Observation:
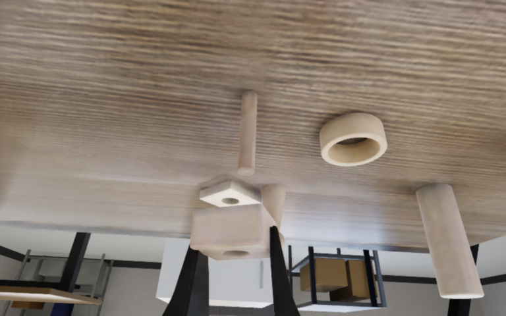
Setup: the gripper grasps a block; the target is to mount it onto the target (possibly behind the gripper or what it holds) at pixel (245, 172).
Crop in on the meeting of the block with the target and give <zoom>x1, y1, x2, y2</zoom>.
<zoom>160, 120, 320, 280</zoom>
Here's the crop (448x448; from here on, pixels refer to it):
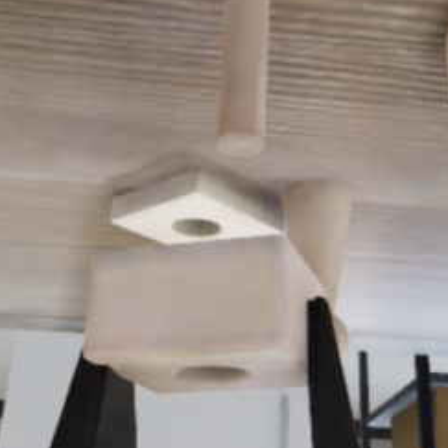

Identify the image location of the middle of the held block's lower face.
(215, 271)

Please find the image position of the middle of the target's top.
(239, 146)

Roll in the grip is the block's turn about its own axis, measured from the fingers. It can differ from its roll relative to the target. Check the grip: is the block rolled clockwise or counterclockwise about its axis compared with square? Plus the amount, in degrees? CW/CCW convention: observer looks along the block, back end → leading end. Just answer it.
11.7° counterclockwise

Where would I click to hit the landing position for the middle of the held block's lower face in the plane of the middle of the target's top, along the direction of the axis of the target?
(224, 138)

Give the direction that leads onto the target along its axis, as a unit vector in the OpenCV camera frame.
[0.03, -0.87, 0.50]

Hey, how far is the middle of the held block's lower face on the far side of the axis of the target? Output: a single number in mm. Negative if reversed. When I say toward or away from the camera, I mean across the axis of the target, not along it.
-3

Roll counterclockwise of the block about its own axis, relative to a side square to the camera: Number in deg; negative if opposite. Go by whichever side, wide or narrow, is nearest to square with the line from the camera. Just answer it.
18.9

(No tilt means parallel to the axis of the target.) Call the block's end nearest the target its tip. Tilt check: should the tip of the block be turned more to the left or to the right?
right

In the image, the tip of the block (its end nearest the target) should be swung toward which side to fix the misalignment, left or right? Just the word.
right

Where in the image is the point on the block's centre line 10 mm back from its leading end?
(213, 335)
